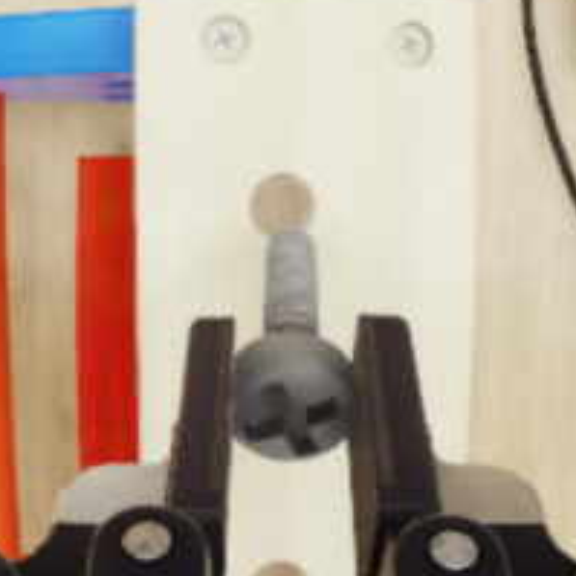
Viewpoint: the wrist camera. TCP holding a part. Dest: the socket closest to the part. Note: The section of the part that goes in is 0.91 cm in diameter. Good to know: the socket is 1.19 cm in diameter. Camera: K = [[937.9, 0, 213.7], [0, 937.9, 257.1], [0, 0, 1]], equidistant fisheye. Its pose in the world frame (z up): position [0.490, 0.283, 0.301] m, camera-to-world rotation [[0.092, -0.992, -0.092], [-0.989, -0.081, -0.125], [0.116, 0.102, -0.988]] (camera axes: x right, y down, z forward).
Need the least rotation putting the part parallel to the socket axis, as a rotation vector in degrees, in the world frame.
[8, 27, 0]

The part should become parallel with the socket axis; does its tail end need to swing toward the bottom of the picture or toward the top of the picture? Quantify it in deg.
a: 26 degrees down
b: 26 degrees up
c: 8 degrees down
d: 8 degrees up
b

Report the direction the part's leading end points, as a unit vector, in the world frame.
[0.46, -0.13, -0.88]

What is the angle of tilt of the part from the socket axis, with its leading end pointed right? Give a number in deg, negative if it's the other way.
10

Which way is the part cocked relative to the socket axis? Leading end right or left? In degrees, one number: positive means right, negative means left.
10

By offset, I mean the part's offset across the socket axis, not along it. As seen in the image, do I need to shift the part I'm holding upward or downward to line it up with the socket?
upward

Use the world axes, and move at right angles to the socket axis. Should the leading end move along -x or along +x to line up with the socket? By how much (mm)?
+x, 5.4 mm

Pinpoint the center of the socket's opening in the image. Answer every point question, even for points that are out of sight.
(282, 206)

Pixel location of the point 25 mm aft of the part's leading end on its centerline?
(291, 317)

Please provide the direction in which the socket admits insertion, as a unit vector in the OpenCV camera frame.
[-0.12, -0.10, 0.99]

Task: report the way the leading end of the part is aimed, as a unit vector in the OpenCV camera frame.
[0.07, -0.53, 0.84]

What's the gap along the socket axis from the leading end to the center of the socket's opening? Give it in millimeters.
Can't tell exactly from nearly end-on: probably 0 to 15 mm. A side view would help.

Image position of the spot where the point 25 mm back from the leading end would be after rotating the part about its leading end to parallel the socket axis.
(322, 250)

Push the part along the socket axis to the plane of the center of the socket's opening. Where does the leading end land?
(282, 234)
